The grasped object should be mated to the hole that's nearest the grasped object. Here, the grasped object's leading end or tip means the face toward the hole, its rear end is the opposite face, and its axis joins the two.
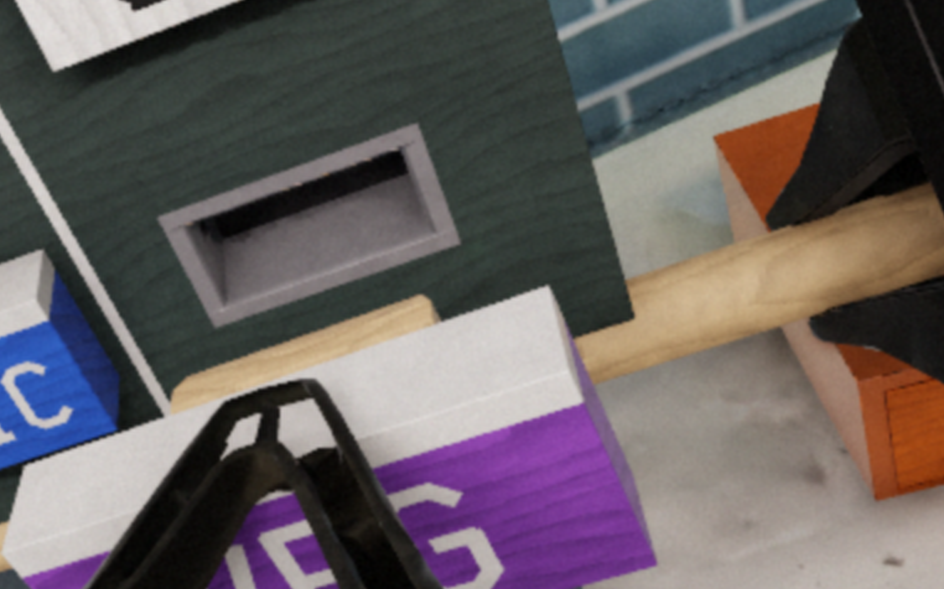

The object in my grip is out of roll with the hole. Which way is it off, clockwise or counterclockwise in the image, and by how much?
Counterclockwise, by 5°.
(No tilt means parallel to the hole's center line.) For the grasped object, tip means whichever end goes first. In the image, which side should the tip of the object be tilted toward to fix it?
Left
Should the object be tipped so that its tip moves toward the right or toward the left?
Its tip should move toward the left.
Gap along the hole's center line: 54 mm
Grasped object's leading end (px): x=323, y=373
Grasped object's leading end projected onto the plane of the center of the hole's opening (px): x=293, y=182
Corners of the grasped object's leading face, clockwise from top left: x=182, y=374, x=424, y=289, x=466, y=371, x=231, y=448
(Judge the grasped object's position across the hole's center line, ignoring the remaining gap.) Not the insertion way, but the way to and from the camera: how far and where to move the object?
11 mm farther from the camera
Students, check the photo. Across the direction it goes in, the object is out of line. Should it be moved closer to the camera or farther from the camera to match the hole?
Farther
